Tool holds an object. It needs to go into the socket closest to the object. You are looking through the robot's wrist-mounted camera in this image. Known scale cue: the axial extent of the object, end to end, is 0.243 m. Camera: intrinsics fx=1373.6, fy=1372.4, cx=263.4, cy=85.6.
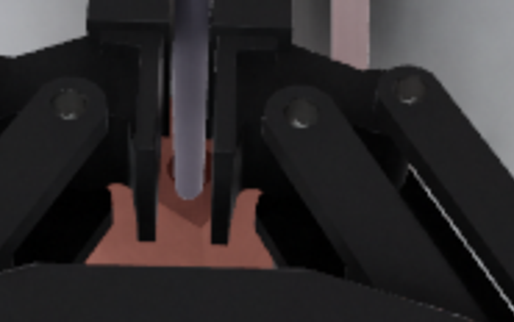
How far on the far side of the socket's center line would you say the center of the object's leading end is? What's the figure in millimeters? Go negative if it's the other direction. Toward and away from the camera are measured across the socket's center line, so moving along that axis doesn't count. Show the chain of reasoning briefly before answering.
Leading end at (188, 191), socket at (192, 167)
Gap along the axis ≈ 2.1 mm
Pushed straight in, it lands at (189, 201)
Its miss has a component of 33.4 px toward the camera
Scale that way ≈ 6.23 px/mm
Offset = 33.4 / 6.23 = 5.4 mm
=> -5.4
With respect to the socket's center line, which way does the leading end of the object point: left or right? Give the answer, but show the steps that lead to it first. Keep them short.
Leading end at (188, 191)
30 mm back along its center line: (191, 39)
If it were straight, that would be at (173, 39)
The difference has a component of 17.1 px right
At about 8.95 px/mm, that's 17.1 / 8.95 = 1.9 mm
Its back end leans asin(1.9 / 30) = 4° that way, so its leading end points left
=> Left
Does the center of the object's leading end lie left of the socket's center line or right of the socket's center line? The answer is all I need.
Left
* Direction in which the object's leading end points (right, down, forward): [-0.05, 0.63, 0.78]
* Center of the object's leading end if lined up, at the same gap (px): (191, 157)
